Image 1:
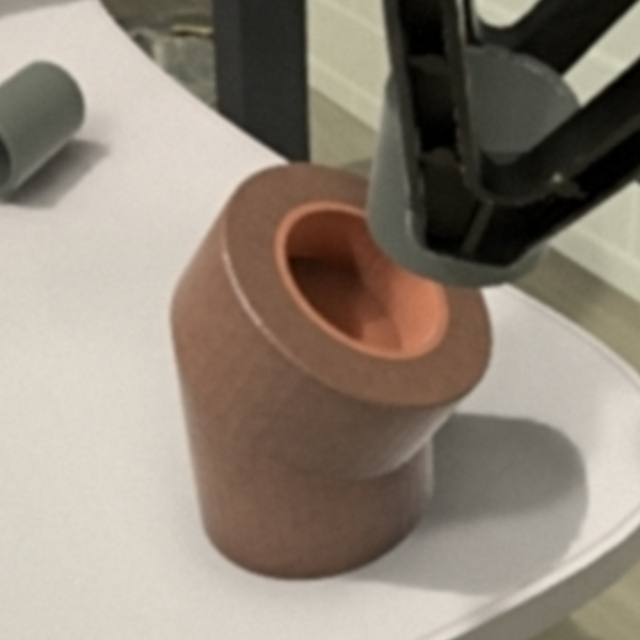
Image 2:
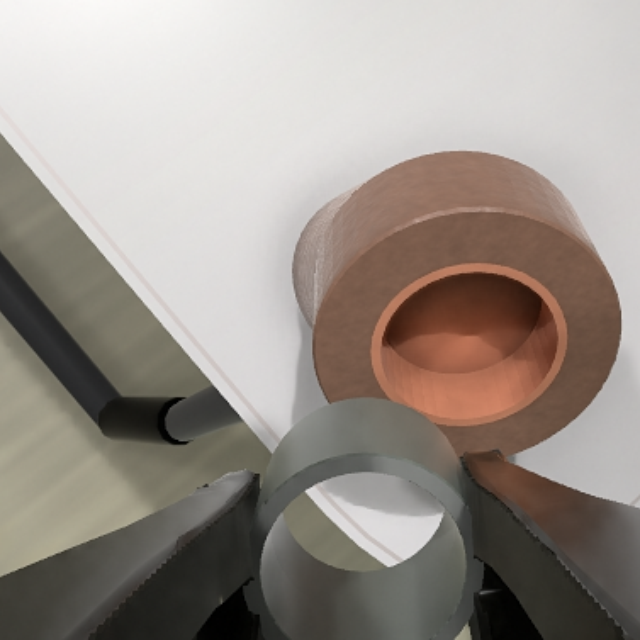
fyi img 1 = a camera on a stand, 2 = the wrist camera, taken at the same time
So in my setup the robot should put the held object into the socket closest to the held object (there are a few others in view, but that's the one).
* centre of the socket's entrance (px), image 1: [363, 277]
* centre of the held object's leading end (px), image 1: [458, 223]
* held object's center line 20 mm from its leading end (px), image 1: [482, 109]
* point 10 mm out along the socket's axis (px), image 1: [393, 239]
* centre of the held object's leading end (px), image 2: [364, 492]
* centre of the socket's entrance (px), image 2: [470, 349]
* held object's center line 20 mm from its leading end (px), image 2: [364, 563]
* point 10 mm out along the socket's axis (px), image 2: [478, 386]
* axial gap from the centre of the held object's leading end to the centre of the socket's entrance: 32.3 mm
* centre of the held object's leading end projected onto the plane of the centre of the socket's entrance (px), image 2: [358, 350]
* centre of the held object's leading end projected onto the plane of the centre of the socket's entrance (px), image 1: [350, 356]
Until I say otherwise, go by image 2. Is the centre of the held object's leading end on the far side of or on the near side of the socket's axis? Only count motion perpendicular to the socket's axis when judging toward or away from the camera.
near side
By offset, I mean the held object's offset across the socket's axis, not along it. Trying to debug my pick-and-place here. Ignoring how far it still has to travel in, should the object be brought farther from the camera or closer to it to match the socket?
Farther
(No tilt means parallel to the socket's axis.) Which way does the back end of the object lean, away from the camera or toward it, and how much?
Toward the camera, 23 degrees.
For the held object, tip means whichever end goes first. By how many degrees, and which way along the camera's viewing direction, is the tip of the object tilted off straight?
23° away from the camera
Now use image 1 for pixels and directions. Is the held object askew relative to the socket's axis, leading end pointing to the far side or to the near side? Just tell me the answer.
far side
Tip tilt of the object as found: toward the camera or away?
As found, the tip is tilted 10° away from the camera.
